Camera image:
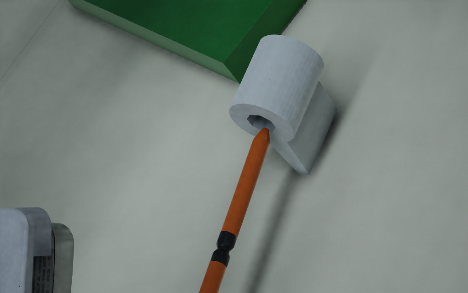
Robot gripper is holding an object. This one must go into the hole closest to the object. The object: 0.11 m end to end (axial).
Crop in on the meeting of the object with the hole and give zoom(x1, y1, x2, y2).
zoom(210, 100, 310, 200)
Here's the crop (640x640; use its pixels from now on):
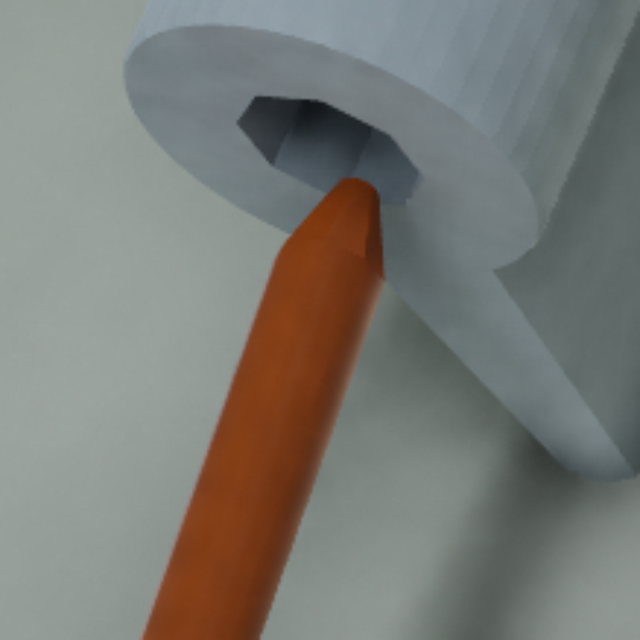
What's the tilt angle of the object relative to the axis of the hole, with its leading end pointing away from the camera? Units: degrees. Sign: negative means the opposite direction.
5
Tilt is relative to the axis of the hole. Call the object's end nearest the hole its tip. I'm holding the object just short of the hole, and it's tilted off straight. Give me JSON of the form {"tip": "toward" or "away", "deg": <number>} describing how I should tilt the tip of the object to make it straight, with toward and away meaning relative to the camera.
{"tip": "toward", "deg": 5}
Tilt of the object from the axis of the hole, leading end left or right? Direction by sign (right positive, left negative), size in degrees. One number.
-4
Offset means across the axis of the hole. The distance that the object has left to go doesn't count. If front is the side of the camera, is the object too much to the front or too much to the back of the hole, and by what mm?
Too much to the back, 3 mm.
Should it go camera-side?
Yes.
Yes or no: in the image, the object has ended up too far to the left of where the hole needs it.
No
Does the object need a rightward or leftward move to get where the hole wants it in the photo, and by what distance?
Leftward, 2 mm
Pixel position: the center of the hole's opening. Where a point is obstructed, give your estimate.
(330, 150)
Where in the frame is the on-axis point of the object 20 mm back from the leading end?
(260, 464)
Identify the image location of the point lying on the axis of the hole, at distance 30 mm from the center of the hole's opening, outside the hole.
(144, 569)
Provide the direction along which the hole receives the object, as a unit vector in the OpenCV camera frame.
[0.37, -0.83, 0.41]
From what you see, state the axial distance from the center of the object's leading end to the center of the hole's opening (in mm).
0
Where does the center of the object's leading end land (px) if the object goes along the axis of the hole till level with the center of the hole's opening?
(360, 183)
